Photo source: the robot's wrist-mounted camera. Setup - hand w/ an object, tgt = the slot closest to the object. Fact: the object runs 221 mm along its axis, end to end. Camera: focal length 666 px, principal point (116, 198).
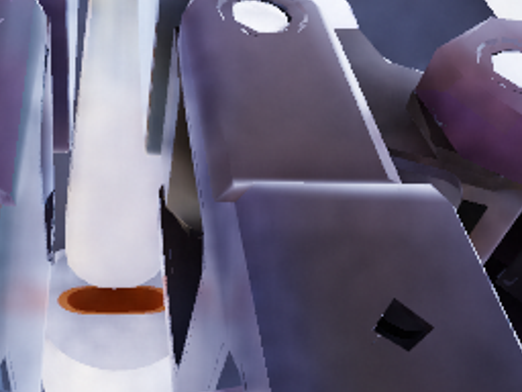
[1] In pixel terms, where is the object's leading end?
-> (115, 285)
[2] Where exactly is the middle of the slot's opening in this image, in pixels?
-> (116, 299)
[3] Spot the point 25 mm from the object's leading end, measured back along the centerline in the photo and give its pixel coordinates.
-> (119, 205)
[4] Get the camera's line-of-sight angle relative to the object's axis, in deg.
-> 37
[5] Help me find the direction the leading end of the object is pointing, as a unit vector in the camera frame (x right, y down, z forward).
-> [-0.03, 0.70, 0.71]
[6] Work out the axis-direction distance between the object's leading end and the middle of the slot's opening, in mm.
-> 7.8
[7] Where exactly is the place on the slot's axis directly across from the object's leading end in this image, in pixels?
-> (117, 278)
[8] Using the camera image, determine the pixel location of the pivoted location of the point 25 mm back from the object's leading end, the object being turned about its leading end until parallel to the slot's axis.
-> (118, 204)
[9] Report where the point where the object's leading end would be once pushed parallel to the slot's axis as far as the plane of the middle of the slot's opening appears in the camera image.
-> (114, 306)
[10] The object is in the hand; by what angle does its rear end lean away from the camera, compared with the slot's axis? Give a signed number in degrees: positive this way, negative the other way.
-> 0
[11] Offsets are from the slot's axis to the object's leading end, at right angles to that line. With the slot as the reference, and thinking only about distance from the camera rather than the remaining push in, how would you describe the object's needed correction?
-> Further from the camera
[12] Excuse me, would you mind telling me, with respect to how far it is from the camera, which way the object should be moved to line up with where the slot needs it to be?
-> Farther from the camera
